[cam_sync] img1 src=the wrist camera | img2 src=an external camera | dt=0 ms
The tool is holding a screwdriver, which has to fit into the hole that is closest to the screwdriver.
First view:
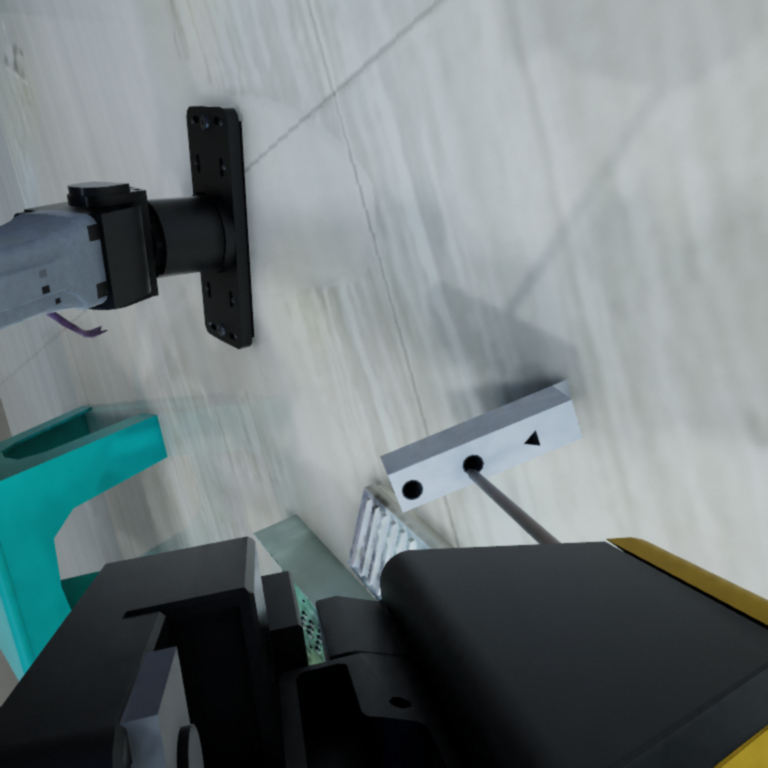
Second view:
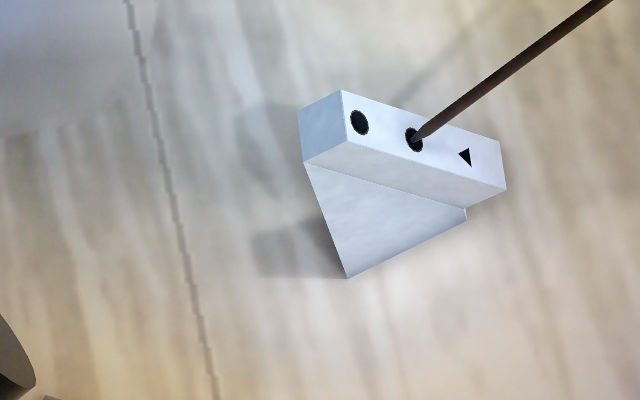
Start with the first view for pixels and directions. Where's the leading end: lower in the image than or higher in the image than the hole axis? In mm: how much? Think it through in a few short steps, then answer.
Leading end at (469, 470), hole at (473, 464)
Gap along the axis ≈ 0.4 mm
Pushed straight in, it lands at (468, 470)
Its miss has a component of 5.2 px down in the image
Scale that way ≈ 1.94 px/mm
Offset = 5.2 / 1.94 = 2.7 mm
Answer: lower, 2.7 mm
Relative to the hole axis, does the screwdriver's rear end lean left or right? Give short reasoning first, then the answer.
Leading end at (469, 470)
50 mm back along its center line: (497, 495)
If it were straight, that would be at (503, 519)
The difference has a component of 6.0 px left
At about 2.39 px/mm, that's 6.0 / 2.39 = 2.5 mm
Its rear end leans asin(2.5 / 50) = 3° that way, so its leading end points right
Answer: left
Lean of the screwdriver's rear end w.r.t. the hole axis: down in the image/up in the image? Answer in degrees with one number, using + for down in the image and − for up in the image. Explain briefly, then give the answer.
Leading end at (469, 470)
50 mm back along its center line: (497, 495)
If it were straight, that would be at (503, 519)
The difference has a component of 22.4 px up in the image
At about 2.26 px/mm, that's 22.4 / 2.26 = 9.9 mm
Its rear end leans asin(9.9 / 50) = 11° that way, so its leading end points down in the image
Answer: -11
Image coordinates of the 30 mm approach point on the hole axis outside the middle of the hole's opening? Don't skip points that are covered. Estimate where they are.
(492, 491)
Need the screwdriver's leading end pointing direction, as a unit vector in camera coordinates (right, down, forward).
[-0.10, -0.07, 0.99]
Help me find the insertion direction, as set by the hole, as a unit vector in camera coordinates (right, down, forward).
[-0.15, -0.27, 0.95]
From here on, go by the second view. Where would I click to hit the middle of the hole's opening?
(414, 139)
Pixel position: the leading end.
(410, 142)
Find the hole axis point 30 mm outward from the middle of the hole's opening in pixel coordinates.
(471, 112)
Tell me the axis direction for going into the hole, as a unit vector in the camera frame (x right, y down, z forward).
[-0.71, 0.34, 0.61]
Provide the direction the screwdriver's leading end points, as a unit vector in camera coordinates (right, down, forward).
[-0.69, 0.51, 0.51]
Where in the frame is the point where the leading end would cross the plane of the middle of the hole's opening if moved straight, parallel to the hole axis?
(409, 142)
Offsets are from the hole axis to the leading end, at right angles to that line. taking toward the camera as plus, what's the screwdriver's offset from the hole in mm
+3.4 mm
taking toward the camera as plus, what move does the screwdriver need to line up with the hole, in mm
-3.4 mm
